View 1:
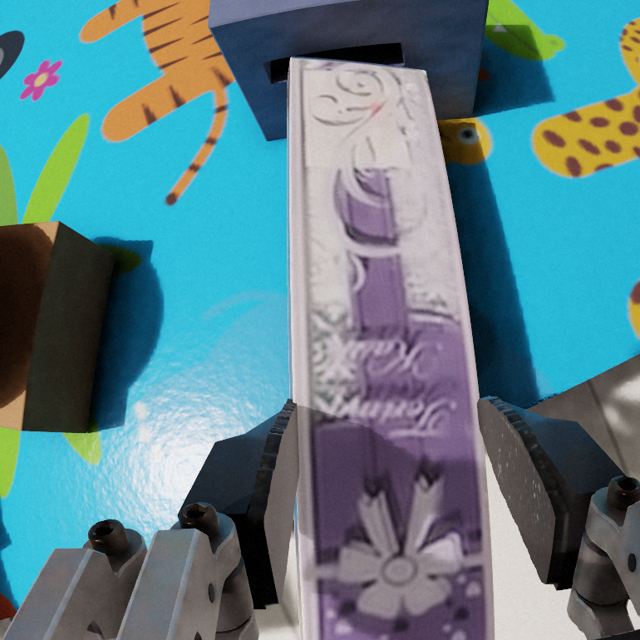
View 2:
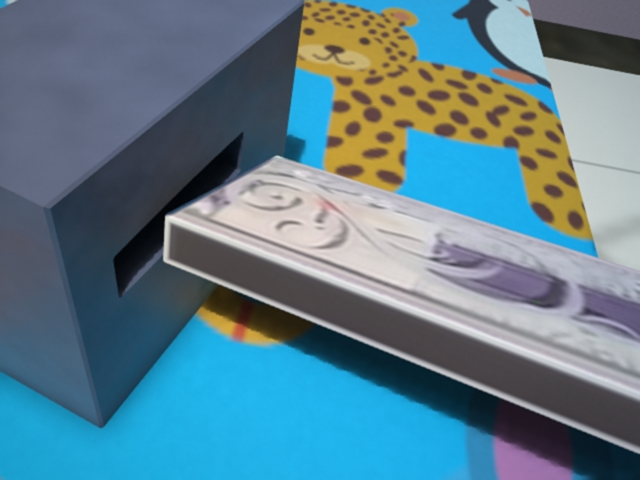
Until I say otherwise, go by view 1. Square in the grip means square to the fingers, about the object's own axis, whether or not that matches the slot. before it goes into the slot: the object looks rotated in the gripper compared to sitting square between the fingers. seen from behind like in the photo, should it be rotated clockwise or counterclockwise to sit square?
counterclockwise
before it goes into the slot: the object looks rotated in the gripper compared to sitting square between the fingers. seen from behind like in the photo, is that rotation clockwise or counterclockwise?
clockwise
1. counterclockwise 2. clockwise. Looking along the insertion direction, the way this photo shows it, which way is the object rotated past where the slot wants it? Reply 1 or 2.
2
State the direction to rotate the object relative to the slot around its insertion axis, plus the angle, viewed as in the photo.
counterclockwise, 17.7°
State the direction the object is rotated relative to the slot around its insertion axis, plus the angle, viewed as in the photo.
clockwise, 17.7°
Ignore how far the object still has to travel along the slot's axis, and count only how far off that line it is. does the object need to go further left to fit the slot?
yes
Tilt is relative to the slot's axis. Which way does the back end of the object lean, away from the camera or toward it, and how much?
Toward the camera, 7.5 degrees.
